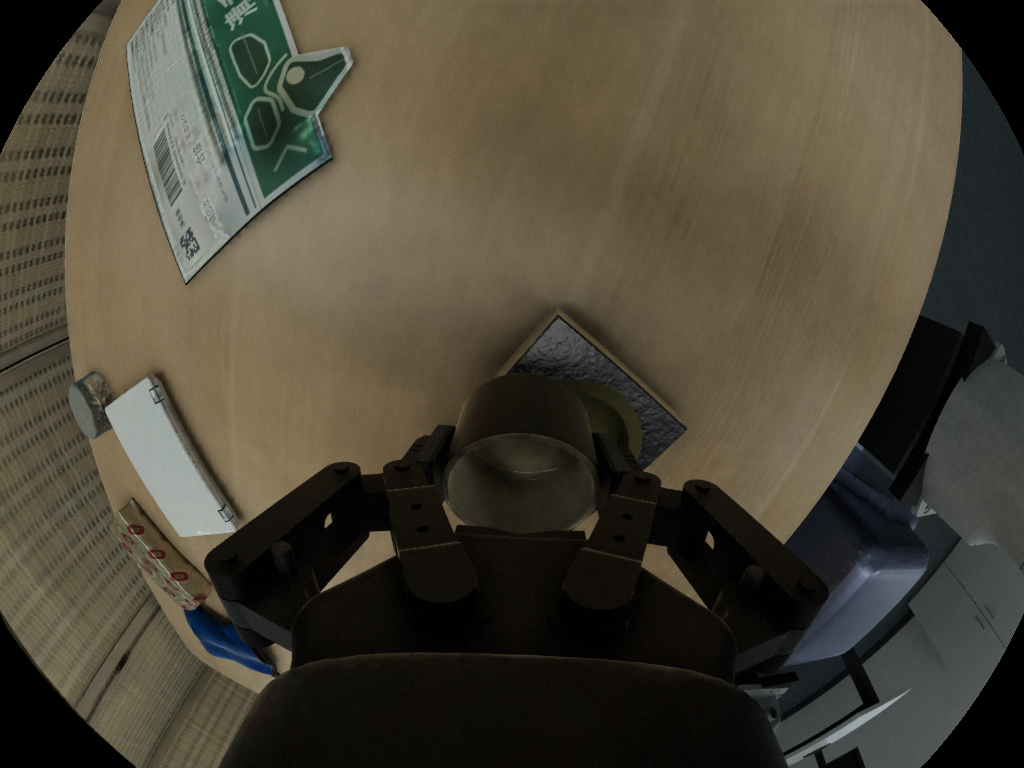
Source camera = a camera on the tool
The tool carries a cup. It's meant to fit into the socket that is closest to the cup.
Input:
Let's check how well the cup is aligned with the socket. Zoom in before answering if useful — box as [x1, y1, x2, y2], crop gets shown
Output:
[340, 210, 660, 530]
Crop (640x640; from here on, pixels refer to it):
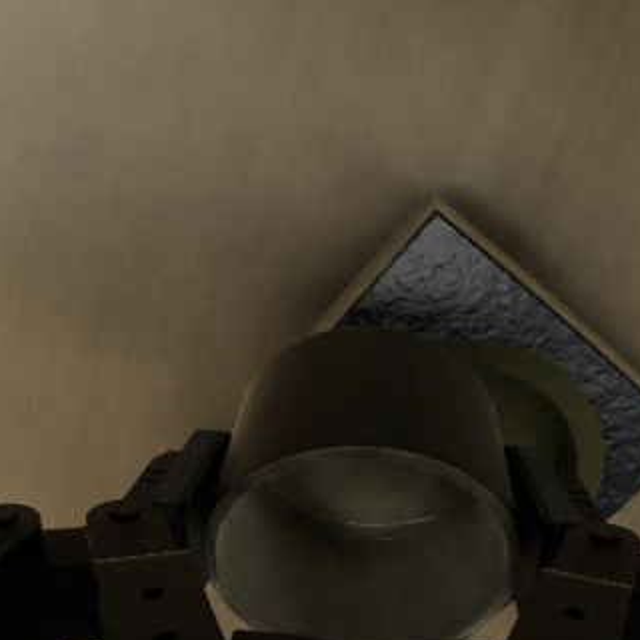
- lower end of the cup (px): (367, 435)
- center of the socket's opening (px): (461, 475)
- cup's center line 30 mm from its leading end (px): (363, 536)
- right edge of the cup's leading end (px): (496, 427)
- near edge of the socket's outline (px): (457, 368)
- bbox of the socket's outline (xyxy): [344, 367, 577, 567]
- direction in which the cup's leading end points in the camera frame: [0.05, -0.53, 0.85]
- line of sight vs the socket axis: 33 degrees
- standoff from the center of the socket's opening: 17.1 mm
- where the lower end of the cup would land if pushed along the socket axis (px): (369, 399)

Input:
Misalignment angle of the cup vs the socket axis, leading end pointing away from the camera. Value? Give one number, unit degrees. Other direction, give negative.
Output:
-9

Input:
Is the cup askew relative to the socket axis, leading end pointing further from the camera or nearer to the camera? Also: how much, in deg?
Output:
nearer, 9 degrees

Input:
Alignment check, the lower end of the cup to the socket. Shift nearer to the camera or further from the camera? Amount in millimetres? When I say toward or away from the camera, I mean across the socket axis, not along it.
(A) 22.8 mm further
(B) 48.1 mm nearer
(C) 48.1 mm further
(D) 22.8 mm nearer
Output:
A

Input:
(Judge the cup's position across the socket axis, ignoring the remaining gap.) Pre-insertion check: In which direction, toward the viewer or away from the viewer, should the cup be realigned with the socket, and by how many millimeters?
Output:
Away from the viewer, 22.8 mm

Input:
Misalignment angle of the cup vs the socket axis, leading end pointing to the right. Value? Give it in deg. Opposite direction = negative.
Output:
+1
